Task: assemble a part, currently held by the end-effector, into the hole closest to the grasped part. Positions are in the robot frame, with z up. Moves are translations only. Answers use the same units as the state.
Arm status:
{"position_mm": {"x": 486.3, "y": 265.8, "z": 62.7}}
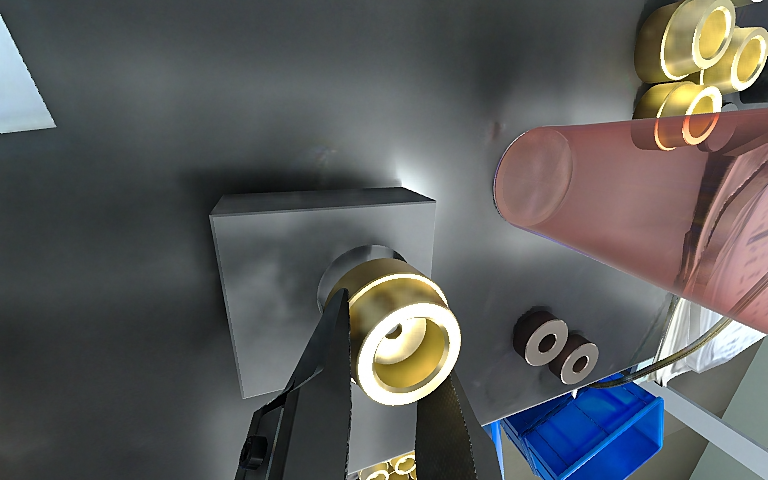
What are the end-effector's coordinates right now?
{"x": 486.3, "y": 265.8, "z": 62.7}

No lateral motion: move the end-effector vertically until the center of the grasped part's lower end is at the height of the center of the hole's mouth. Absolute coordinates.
{"x": 486.3, "y": 265.8, "z": 43.5}

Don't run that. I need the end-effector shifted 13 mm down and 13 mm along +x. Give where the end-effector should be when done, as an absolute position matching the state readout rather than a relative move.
{"x": 499.3, "y": 265.8, "z": 49.7}
